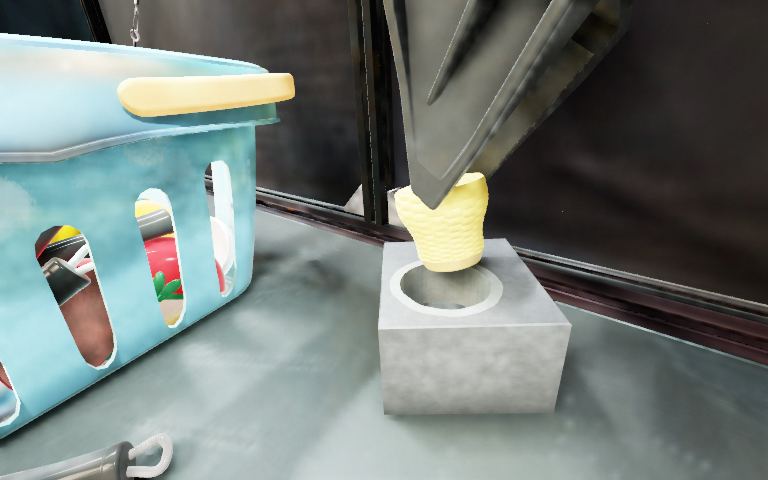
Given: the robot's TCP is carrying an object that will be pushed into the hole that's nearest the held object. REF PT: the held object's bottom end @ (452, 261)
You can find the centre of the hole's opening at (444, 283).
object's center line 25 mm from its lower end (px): (442, 206)
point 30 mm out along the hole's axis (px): (446, 215)
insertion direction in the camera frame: [0.05, 0.92, 0.39]
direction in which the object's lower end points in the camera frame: [0.23, 0.94, 0.26]
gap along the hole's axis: 4.0 mm
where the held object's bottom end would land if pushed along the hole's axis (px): (452, 268)
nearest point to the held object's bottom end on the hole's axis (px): (444, 274)
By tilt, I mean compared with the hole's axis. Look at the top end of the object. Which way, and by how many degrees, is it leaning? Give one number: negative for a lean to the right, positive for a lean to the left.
+12°
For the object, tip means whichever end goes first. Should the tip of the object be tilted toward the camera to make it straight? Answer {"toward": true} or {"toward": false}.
{"toward": false}
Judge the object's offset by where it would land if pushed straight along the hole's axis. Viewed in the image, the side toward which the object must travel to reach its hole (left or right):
Left
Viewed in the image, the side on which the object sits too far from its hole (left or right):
Right
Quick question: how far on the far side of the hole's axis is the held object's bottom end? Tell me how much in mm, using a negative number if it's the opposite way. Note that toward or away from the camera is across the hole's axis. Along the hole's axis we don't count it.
+12.8
